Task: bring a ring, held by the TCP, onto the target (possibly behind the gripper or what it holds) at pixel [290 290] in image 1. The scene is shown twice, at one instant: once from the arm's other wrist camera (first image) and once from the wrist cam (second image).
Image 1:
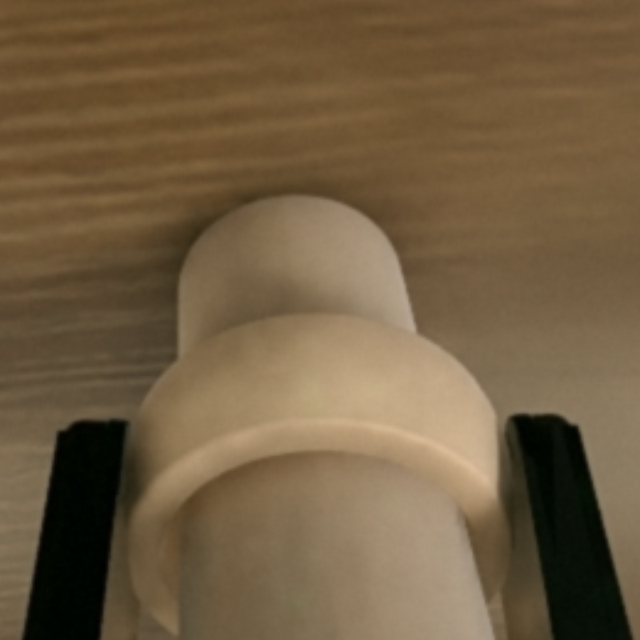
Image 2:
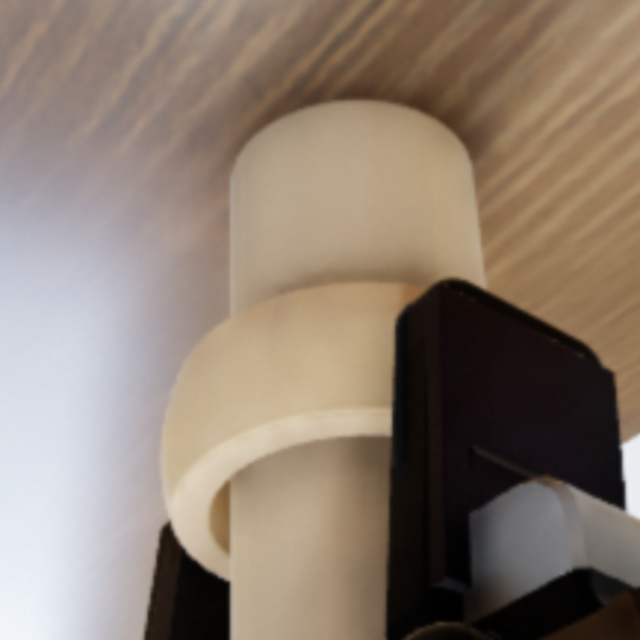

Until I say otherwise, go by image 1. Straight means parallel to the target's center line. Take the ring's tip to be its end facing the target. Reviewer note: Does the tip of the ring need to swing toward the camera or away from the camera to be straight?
The tip needs to swing 4° away from the camera.
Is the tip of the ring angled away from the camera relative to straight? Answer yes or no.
no
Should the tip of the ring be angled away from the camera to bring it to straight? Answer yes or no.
yes
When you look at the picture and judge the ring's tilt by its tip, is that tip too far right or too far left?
The tip is too far right.
